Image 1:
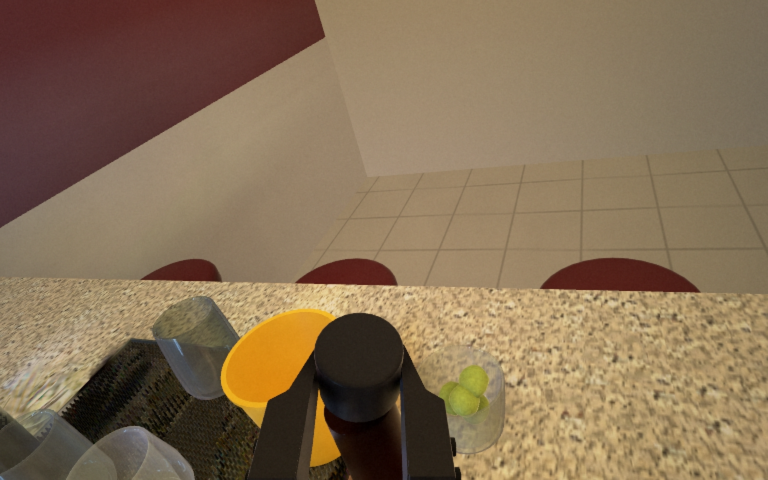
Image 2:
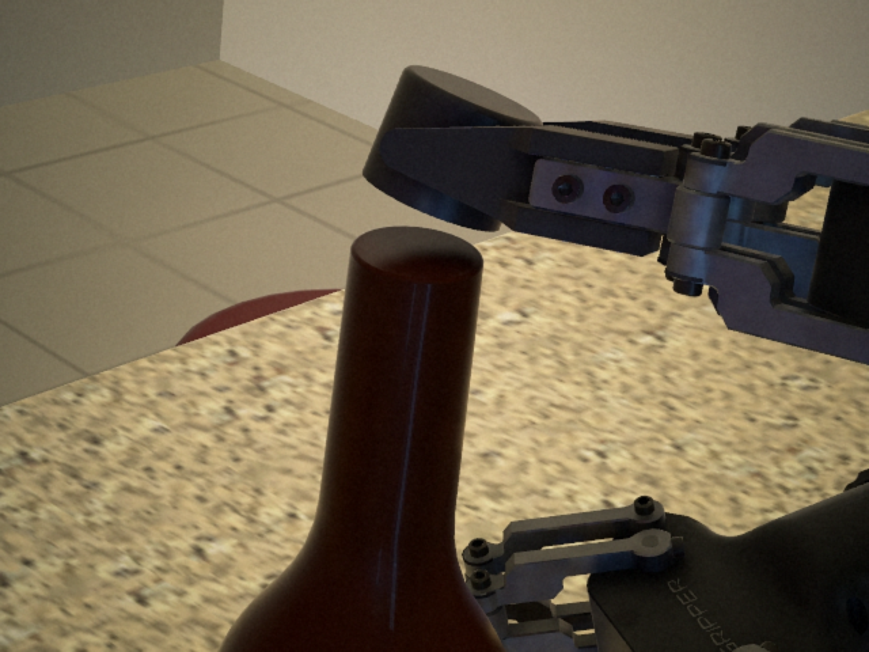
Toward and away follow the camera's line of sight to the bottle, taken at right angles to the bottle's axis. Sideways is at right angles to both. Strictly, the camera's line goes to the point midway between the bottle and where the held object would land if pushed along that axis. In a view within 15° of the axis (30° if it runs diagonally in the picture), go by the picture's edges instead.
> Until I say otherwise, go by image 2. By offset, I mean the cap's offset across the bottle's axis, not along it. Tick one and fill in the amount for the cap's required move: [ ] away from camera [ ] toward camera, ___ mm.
Toward camera, 3.8 mm
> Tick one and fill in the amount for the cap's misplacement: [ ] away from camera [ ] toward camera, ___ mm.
Away from camera, 3.8 mm
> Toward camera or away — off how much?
3.8 mm away from the camera.
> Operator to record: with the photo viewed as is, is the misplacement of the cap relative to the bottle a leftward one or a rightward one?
Rightward
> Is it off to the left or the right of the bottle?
right
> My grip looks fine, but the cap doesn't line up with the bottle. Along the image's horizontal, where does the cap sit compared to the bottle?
To the right of it.
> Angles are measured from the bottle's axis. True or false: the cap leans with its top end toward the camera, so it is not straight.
False
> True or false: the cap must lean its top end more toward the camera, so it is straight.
True
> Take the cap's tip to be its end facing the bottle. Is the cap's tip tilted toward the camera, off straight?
Yes.
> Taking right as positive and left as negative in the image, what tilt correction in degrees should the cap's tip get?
15°
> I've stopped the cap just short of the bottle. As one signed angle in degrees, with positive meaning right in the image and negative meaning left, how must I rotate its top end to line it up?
-15°
